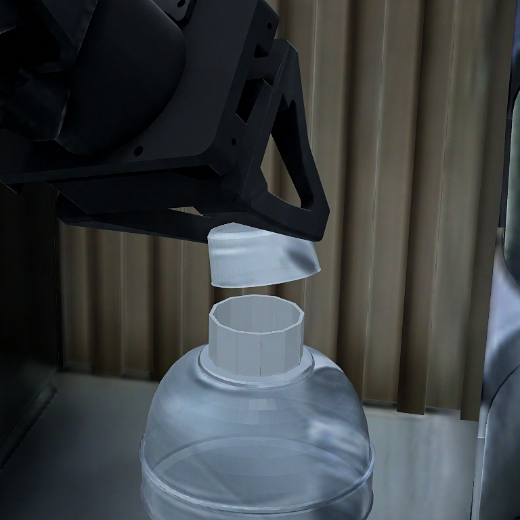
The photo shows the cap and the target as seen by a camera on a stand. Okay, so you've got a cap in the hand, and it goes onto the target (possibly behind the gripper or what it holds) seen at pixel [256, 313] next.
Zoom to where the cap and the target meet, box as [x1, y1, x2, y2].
[160, 200, 360, 400]
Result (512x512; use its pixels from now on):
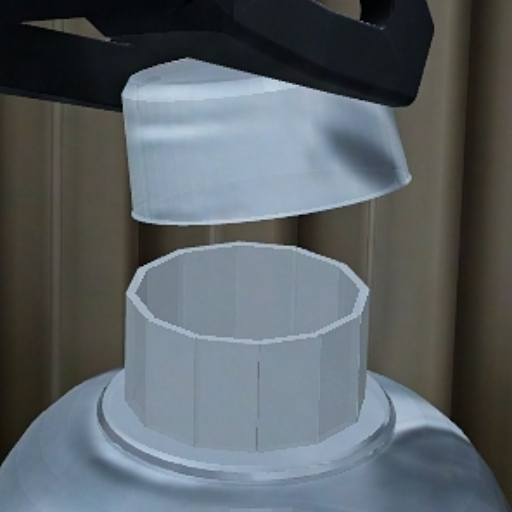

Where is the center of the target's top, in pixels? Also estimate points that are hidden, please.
(248, 290)

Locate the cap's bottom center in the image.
(271, 194)

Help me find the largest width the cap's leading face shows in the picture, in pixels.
281 px

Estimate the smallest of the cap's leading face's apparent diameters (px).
45 px

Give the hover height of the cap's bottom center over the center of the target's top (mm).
10.2 mm

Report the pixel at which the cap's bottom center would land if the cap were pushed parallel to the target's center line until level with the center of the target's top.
(269, 256)

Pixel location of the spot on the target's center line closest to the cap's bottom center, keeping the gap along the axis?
(249, 228)

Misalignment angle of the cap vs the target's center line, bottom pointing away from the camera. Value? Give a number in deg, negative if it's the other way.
-14

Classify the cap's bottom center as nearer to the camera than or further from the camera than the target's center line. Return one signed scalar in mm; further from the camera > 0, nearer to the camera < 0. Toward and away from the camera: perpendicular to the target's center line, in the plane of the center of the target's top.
12.8

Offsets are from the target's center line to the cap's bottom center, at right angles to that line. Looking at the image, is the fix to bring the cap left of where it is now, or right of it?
The fix is to bring it left.
